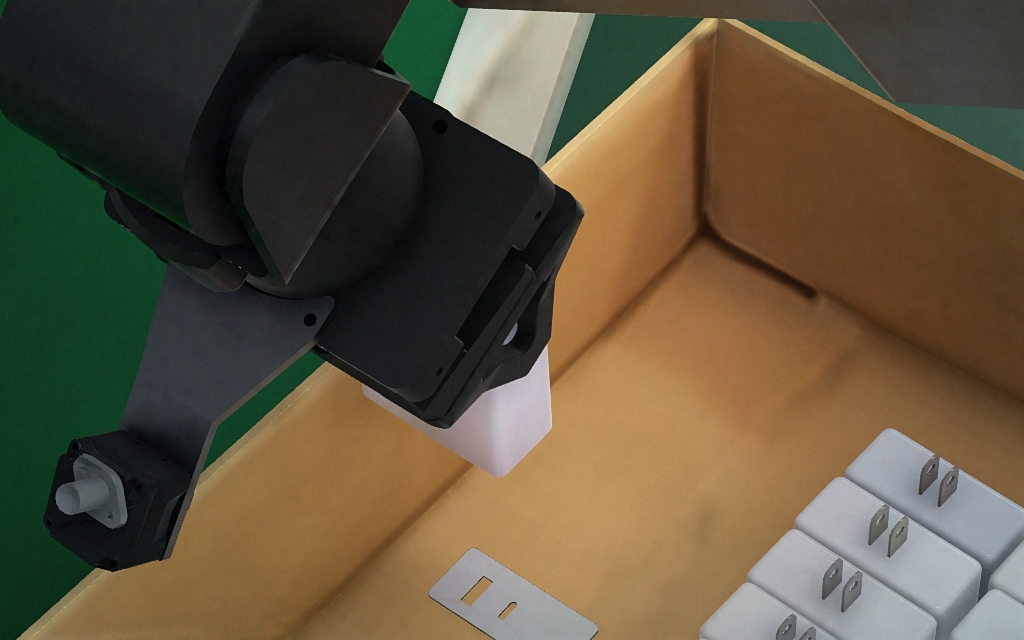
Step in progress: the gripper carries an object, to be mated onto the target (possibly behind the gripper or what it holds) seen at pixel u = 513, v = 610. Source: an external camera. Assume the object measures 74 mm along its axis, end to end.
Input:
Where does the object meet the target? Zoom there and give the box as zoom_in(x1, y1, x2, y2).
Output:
zoom_in(280, 200, 720, 640)
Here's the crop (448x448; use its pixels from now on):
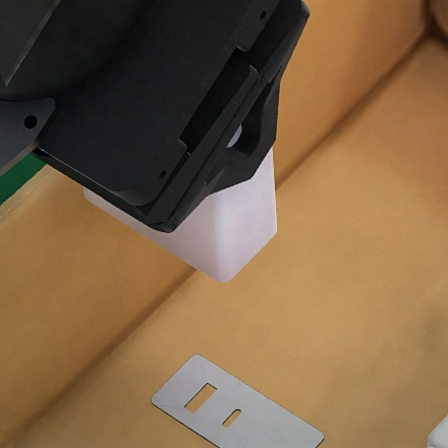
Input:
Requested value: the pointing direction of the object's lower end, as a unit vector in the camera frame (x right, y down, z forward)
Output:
[0.05, 0.64, 0.77]
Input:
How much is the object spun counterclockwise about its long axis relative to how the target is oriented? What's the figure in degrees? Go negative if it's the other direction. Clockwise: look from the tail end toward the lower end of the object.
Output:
0
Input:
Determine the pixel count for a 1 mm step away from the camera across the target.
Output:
2.7
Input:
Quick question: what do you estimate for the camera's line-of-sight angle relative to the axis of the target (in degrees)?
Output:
35°
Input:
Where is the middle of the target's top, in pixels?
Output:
(237, 418)
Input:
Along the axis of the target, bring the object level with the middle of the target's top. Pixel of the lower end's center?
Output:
(195, 369)
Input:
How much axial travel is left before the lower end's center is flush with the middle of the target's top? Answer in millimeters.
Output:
77 mm
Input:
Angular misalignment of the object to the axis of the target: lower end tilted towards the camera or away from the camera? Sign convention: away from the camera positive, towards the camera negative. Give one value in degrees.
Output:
0
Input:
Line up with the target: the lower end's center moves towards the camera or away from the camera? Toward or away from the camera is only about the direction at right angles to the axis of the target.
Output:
towards
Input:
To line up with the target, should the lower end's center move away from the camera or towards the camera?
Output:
towards
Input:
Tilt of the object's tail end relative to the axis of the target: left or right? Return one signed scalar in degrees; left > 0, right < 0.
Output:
0
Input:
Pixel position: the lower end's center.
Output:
(180, 212)
